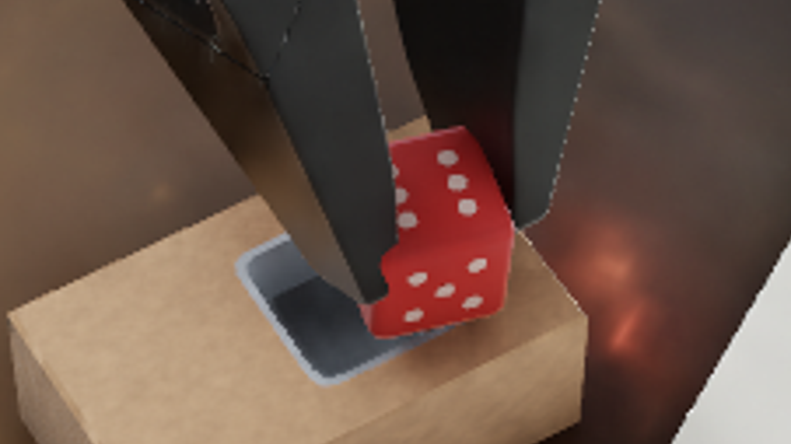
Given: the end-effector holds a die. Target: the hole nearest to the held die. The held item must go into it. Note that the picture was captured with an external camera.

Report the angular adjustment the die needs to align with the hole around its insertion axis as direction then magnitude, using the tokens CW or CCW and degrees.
CCW 13
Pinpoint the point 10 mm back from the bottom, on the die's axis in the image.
(424,214)
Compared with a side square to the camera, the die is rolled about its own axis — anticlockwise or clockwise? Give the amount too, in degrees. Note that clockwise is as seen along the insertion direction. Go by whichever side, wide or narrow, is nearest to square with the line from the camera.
anticlockwise, 23°
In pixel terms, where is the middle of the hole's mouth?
(352,287)
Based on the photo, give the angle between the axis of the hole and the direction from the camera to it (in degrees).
35°
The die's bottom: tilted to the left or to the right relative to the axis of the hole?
left
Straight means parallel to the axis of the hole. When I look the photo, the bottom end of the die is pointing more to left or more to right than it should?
left
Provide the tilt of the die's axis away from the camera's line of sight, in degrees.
36°
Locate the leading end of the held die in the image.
(417,275)
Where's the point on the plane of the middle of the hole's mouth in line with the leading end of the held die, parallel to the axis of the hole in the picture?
(417,283)
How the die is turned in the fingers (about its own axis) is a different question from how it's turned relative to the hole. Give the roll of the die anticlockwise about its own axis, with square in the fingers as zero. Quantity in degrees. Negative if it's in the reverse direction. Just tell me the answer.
-17
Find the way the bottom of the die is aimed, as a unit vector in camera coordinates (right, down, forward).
[-0.03, 0.54, 0.84]
